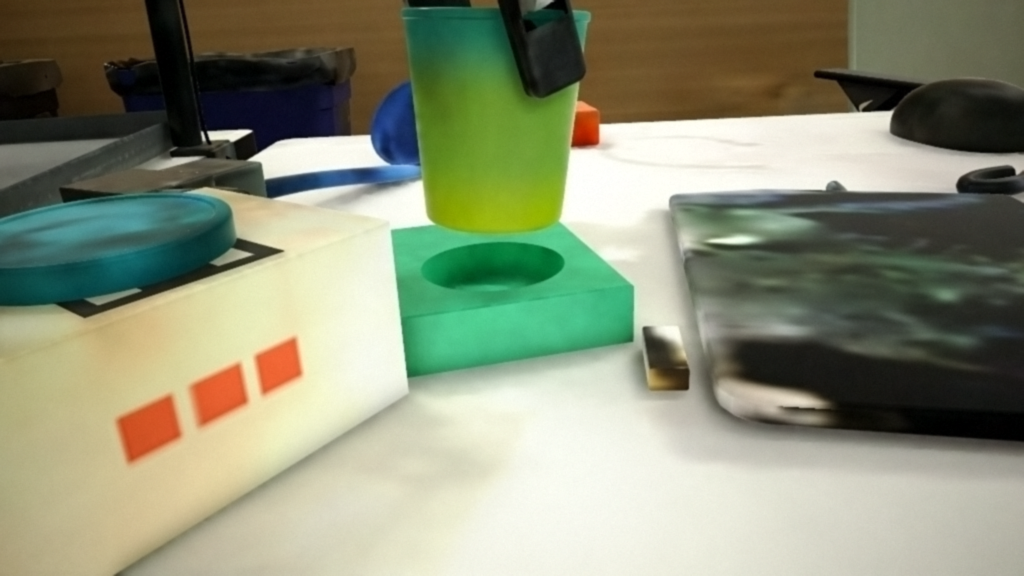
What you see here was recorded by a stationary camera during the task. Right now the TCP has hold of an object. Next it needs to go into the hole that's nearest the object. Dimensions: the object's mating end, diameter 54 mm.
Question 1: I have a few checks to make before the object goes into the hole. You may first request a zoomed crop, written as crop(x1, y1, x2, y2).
crop(300, 0, 750, 450)
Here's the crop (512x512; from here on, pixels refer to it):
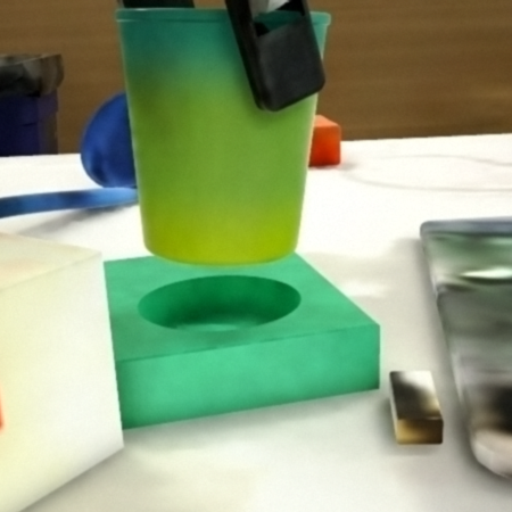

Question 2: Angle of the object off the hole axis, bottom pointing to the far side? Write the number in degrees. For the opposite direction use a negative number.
-3

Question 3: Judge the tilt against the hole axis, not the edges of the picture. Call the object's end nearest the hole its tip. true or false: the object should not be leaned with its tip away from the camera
false

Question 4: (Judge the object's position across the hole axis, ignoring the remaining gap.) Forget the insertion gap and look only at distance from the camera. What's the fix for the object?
Move it away from the camera.

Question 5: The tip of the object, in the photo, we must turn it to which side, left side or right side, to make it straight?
right

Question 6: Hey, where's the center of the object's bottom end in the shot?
[220, 249]

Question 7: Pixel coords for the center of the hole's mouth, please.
[219, 300]

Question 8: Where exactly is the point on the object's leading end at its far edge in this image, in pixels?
[219, 232]

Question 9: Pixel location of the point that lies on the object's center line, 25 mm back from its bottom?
[221, 174]

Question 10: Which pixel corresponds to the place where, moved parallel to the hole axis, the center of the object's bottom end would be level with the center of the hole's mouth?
[224, 307]

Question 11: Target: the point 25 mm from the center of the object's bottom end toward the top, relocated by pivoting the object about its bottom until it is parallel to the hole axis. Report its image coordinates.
[216, 175]

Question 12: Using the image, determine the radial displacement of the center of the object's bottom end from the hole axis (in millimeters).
7.2
